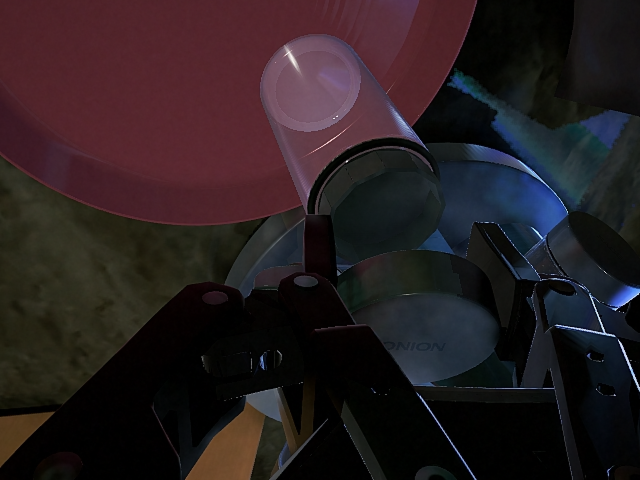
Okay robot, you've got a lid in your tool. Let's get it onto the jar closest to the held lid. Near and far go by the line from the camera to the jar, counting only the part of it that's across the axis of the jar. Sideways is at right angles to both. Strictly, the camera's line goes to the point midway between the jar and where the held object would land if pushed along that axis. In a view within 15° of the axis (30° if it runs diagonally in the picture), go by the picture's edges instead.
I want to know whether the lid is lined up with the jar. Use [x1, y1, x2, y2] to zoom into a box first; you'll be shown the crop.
[200, 110, 510, 420]
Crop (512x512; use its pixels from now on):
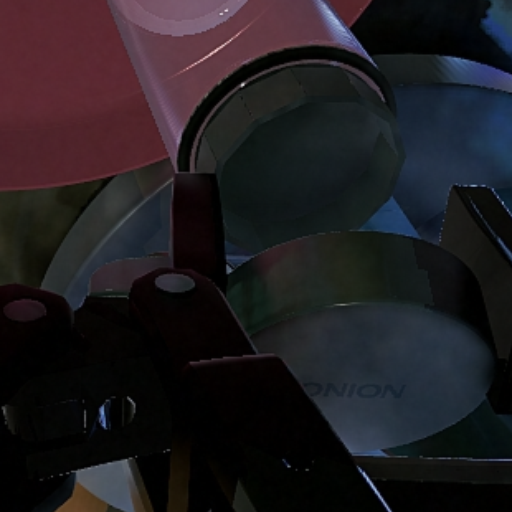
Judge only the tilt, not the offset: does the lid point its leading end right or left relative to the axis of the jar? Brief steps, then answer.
Leading end at (341,317)
10 mm back along its center line: (348,372)
If it were straight, that would be at (365,365)
The difference has a component of 18.6 px left
At about 6.68 px/mm, that's 18.6 / 6.68 = 2.8 mm
Its tail end leans asin(2.8 / 10) = 16° that way, so its leading end points right
=> Right
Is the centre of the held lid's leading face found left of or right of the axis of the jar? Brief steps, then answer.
Leading end at (341,317), jar at (307,180)
Gap along the axis ≈ 31.0 mm
Pushed straight on, it lands at (277,194)
Its miss has a component of 33.3 px left
Scale that way ≈ 5.6 px/mm
Offset = 33.3 / 5.6 = 5.9 mm
=> Left
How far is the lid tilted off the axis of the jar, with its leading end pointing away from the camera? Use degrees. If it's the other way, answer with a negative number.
-1
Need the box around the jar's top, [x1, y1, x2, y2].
[208, 94, 404, 257]
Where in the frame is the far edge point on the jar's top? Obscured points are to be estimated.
(339,241)
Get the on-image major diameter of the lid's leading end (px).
279
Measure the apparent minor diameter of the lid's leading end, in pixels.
158
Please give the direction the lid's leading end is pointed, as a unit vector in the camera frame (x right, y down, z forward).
[-0.02, -0.76, 0.65]
